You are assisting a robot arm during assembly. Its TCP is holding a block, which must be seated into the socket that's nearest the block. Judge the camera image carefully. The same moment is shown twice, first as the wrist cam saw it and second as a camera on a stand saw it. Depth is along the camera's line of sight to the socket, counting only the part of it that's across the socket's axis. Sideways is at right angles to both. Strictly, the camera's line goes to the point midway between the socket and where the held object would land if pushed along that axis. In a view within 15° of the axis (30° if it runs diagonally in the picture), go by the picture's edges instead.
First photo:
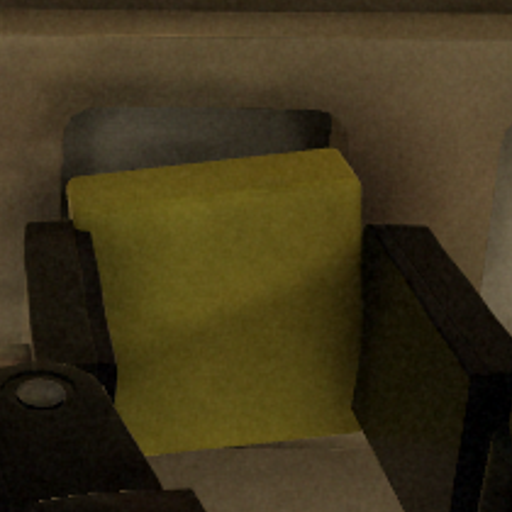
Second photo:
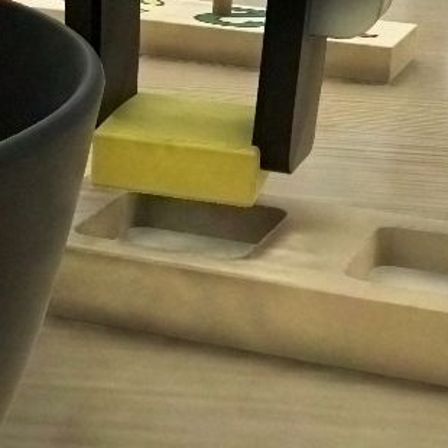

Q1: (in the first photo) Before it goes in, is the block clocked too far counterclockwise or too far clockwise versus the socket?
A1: counterclockwise
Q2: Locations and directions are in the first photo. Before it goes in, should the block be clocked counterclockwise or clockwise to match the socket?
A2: clockwise
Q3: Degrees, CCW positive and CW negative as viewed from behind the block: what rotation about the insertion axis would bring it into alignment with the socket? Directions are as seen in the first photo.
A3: -7°
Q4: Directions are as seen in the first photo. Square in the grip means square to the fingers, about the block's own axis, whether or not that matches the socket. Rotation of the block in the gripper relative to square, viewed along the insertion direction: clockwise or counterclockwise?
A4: Counterclockwise
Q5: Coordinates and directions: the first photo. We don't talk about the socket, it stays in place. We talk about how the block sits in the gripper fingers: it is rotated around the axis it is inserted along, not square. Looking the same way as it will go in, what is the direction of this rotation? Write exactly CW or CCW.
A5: CCW
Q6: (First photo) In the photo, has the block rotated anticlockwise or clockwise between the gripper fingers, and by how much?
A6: It has rotated 7° anticlockwise between the fingers.
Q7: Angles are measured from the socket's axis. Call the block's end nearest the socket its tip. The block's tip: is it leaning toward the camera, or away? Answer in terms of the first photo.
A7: toward
